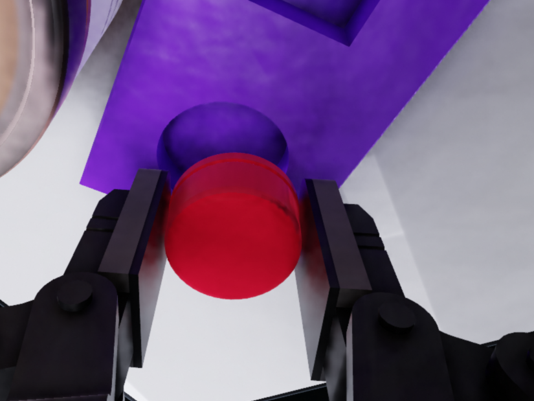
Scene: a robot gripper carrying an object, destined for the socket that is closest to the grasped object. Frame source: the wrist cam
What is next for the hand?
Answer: Tilt the object's tail end 8° to the far side, pivoting on its leading end. Move the object 4 mm left and 5 mm to the near side. Then guide it straight in.
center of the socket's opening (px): (222, 160)
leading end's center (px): (233, 209)
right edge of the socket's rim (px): (289, 166)
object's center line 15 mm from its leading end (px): (231, 250)
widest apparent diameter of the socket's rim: 132 px
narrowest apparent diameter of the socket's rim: 107 px
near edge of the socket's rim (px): (226, 101)
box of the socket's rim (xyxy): [156, 102, 288, 209]
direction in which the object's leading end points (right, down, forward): [0.07, -0.49, 0.87]
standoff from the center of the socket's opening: 12 mm
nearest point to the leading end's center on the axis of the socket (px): (218, 191)
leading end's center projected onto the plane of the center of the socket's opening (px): (236, 178)
